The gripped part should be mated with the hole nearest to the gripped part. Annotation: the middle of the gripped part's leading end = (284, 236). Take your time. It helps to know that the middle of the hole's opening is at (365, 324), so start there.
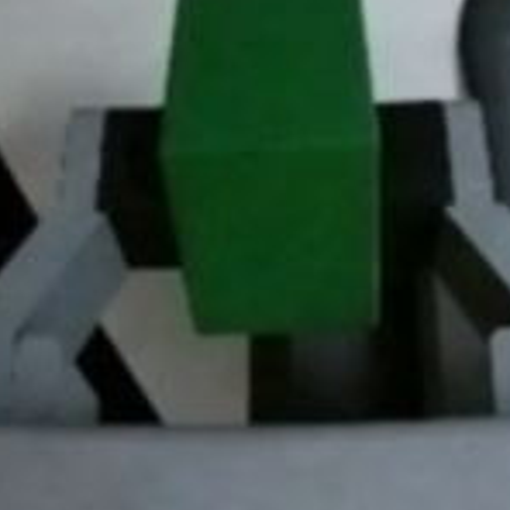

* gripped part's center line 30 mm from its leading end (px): (270, 86)
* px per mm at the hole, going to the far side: 4.8
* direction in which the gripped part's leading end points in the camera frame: [0.02, 0.78, 0.63]
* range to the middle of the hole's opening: 19.1 cm
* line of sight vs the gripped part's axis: 42°
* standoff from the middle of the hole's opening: 38 mm
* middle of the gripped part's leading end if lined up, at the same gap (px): (389, 228)
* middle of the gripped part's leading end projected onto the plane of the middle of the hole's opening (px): (279, 331)

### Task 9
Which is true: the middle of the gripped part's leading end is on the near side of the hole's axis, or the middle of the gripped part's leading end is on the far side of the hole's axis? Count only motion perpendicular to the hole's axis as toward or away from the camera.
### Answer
near side

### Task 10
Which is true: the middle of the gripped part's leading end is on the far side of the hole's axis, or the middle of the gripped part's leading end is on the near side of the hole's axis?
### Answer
near side

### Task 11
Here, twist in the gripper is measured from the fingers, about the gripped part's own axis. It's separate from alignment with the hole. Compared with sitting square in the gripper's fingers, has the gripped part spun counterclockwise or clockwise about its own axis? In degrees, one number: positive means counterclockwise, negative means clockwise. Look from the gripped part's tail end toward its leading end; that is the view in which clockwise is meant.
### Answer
1

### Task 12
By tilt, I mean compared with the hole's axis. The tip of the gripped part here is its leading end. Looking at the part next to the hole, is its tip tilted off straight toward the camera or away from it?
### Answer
Its tip is tilted off toward the camera.

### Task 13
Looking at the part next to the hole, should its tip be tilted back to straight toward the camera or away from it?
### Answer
Its tip should be tilted back away from the camera.

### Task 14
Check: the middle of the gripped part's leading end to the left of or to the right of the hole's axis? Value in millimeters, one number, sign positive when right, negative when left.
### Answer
-16

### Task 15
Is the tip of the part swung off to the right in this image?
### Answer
Yes.
